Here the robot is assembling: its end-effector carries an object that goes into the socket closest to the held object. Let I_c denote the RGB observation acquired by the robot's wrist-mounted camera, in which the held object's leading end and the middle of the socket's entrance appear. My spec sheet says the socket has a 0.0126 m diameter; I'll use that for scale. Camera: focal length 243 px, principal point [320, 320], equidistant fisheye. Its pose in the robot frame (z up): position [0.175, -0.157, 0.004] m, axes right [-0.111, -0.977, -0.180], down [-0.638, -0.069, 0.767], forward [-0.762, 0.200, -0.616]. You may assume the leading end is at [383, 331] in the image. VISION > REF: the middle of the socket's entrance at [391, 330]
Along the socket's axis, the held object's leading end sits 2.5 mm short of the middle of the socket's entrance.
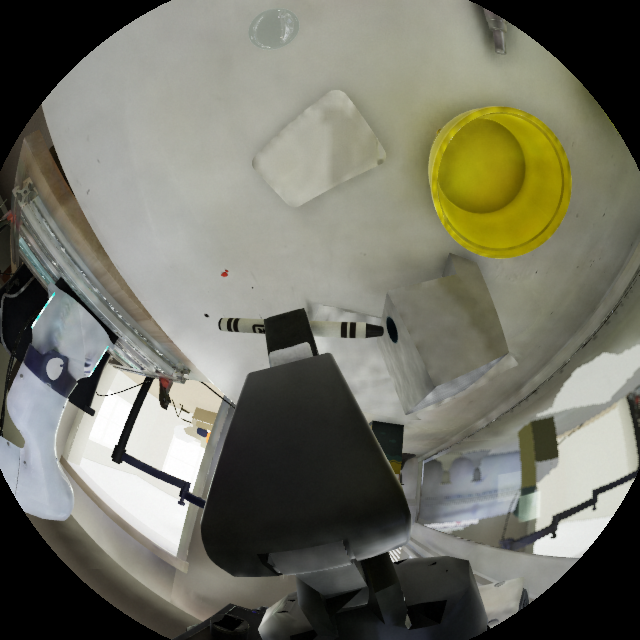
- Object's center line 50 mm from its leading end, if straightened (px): [282, 358]
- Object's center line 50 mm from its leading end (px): [284, 327]
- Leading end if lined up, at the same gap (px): [387, 331]

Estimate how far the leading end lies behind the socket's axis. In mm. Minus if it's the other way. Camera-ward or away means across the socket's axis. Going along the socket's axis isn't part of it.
5

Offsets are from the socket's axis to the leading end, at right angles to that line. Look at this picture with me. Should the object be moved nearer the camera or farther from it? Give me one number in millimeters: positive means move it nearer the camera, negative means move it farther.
+5 mm

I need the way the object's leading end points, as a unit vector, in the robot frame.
[0.01, -1.00, -0.04]
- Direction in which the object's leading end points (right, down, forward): [0.98, 0.03, -0.19]

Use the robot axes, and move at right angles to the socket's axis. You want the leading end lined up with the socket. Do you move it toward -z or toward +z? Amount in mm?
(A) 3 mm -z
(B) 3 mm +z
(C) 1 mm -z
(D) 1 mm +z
B

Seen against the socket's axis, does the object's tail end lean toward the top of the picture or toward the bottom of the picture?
Up

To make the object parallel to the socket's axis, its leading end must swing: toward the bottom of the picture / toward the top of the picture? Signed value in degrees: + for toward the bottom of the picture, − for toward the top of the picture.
-18.0

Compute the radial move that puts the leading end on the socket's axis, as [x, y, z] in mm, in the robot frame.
[4.0, -1.3, 3.0]

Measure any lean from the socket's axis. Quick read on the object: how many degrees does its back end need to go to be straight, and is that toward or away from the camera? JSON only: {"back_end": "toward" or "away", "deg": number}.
{"back_end": "toward", "deg": 13.2}

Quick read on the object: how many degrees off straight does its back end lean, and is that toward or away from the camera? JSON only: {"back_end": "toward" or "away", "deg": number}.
{"back_end": "away", "deg": 13.2}

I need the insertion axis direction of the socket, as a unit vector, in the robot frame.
[0.00, -0.91, -0.41]
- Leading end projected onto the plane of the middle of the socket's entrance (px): [388, 329]
